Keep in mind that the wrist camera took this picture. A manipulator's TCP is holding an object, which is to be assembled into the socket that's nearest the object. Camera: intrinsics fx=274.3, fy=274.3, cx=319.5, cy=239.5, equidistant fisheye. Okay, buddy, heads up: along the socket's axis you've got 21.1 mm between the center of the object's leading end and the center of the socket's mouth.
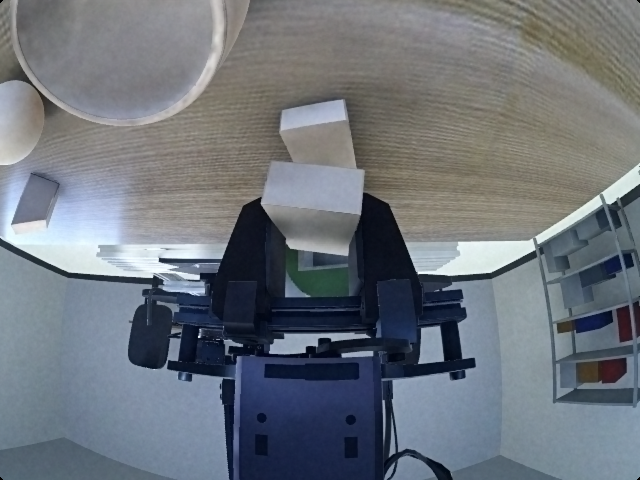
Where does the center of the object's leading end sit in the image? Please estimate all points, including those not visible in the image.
[321, 238]

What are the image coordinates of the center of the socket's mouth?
[330, 251]

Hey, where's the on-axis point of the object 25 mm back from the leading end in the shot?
[318, 222]

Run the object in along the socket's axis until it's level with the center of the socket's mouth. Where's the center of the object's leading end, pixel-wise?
[329, 251]

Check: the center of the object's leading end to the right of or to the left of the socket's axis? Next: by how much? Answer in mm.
0.5 mm left

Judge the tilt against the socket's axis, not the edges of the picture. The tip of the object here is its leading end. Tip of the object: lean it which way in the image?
Right

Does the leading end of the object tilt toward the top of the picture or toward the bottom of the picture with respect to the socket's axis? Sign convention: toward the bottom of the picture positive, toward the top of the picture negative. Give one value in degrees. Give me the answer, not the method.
-7

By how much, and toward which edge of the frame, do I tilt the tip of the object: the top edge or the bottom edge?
7° toward the bottom edge

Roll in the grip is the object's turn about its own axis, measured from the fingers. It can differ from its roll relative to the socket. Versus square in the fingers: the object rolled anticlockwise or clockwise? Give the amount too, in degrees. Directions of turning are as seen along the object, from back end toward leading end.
9° clockwise

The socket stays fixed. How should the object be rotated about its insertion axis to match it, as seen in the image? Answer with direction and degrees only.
counterclockwise 10 degrees

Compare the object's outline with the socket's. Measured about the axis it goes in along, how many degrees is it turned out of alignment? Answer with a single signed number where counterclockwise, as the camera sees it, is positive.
-10 degrees
